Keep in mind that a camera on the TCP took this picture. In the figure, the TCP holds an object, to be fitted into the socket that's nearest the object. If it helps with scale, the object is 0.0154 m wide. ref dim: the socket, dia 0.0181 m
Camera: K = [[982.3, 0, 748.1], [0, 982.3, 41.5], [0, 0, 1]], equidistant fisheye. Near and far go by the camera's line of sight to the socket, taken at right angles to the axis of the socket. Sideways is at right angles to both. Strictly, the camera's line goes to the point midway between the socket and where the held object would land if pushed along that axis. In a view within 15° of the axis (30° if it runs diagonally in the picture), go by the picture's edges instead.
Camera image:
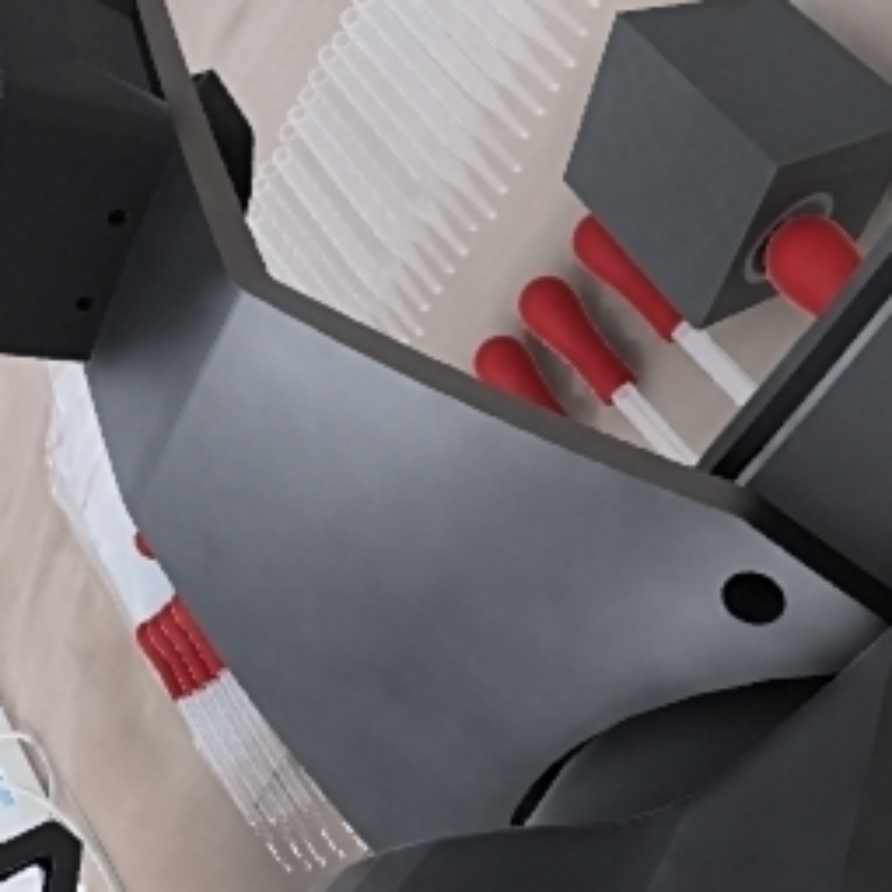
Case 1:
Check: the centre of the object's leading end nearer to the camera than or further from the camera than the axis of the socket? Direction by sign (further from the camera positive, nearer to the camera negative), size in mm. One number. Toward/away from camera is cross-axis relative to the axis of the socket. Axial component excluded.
-7.3

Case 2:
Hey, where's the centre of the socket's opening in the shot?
(789, 238)

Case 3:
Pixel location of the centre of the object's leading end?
(782, 231)

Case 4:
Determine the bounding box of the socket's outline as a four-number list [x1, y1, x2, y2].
[751, 200, 826, 275]

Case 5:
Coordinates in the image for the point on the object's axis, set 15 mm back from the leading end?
(836, 287)

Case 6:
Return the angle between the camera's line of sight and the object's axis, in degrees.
62.2°

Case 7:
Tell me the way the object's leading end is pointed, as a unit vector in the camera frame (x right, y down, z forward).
[-0.60, -0.53, 0.60]

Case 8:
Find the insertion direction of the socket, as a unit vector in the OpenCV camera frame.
[-0.64, -0.57, 0.51]

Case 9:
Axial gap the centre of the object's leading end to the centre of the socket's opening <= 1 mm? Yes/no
yes

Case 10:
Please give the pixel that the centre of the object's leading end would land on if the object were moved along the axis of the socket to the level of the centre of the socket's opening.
(778, 228)

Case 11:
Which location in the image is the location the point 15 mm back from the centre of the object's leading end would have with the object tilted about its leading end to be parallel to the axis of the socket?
(840, 288)
